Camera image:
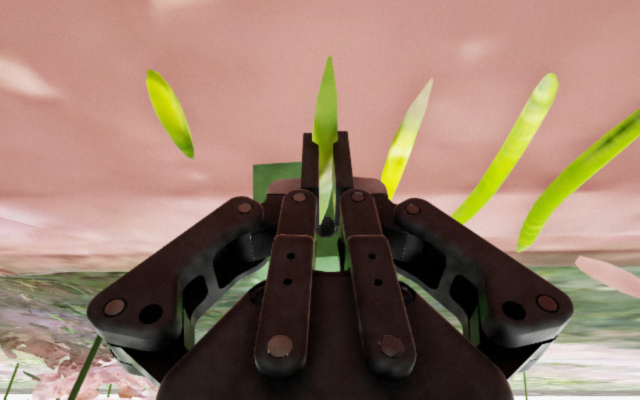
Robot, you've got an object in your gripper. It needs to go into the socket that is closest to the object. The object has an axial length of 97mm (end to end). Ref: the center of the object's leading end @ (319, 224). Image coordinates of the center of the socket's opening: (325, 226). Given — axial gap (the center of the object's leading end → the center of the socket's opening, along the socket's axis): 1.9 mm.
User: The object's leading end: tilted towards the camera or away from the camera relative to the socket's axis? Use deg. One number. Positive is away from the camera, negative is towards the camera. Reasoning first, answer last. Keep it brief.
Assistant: Leading end at (319, 224)
50 mm back along its center line: (323, 155)
If it were straight, that would be at (320, 173)
The difference has a component of 19.8 px away from the camera
At about 1.94 px/mm, that's 19.8 / 1.94 = 10.2 mm
Its back end leans asin(10.2 / 50) = 12° that way, so its leading end points towards the camera
So: -12
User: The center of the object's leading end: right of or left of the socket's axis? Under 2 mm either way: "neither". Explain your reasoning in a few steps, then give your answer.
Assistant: Leading end at (319, 224), socket at (325, 226)
Gap along the axis ≈ 1.9 mm
Pushed straight in, it lands at (319, 226)
Its miss has a component of 5.6 px left
Scale that way ≈ 1.86 px/mm
Offset = 5.6 / 1.86 = 3.0 mm
So: left
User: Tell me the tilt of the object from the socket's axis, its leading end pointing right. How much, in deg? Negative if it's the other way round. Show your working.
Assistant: Leading end at (319, 224)
50 mm back along its center line: (323, 155)
If it were straight, that would be at (320, 173)
The difference has a component of 2.4 px right
At about 2.33 px/mm, that's 2.4 / 2.33 = 1.0 mm
Its back end leans asin(1.0 / 50) = 1° that way, so its leading end points left
So: -1
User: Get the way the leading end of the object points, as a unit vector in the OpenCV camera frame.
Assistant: [-0.03, 0.65, 0.76]
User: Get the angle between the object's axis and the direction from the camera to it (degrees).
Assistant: 37°
